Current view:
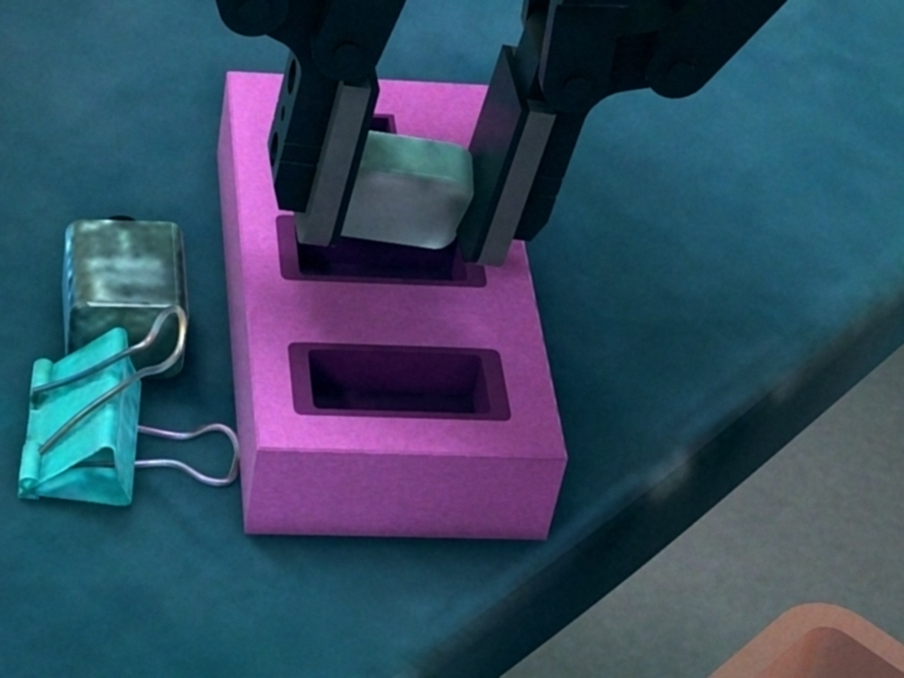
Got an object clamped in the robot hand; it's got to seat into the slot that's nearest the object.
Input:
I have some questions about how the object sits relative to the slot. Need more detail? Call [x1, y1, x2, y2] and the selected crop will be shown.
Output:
[220, 70, 580, 430]
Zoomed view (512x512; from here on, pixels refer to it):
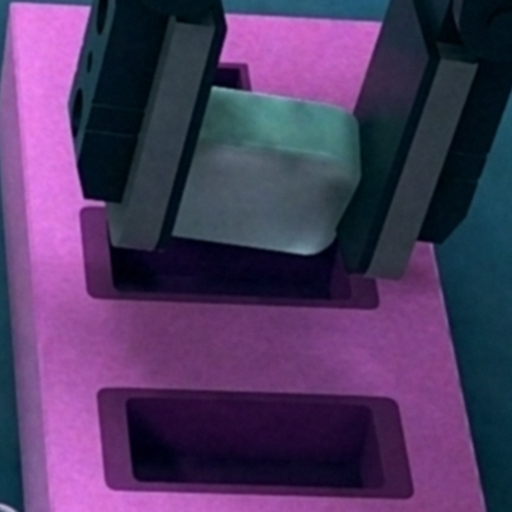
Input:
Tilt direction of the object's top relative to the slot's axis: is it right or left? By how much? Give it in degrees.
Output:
8 deg right
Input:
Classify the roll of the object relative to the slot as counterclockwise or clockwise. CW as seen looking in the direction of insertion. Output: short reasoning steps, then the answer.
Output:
Across its leading end, its midline runs from (139, 203) to (322, 229)
Matched to the slot, that would run from (139, 205) to (322, 226)
So it's rolled about 2° clockwise
Answer: Clockwise
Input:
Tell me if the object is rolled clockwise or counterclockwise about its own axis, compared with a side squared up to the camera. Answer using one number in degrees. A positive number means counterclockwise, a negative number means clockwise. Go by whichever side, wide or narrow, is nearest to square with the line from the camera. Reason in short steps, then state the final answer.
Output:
Across its leading end, its midline runs from (139, 203) to (322, 229)
Square to the camera, that would run from (144, 179) to (318, 252)
So it's rolled about 19° counterclockwise
Answer: +19
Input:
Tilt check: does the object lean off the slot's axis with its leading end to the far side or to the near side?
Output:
Far side
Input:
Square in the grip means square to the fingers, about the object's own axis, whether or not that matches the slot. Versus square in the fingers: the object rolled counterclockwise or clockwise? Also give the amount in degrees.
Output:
2 deg clockwise
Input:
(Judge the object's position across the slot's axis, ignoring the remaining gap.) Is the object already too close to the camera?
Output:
No
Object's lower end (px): (231, 216)
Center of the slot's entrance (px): (228, 257)
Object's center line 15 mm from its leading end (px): (259, 149)
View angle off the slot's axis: 49 deg
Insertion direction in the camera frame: [-0.15, 0.73, 0.67]
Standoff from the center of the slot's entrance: 3.6 mm
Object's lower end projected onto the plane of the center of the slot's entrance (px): (228, 236)
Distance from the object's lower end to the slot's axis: 4.4 mm
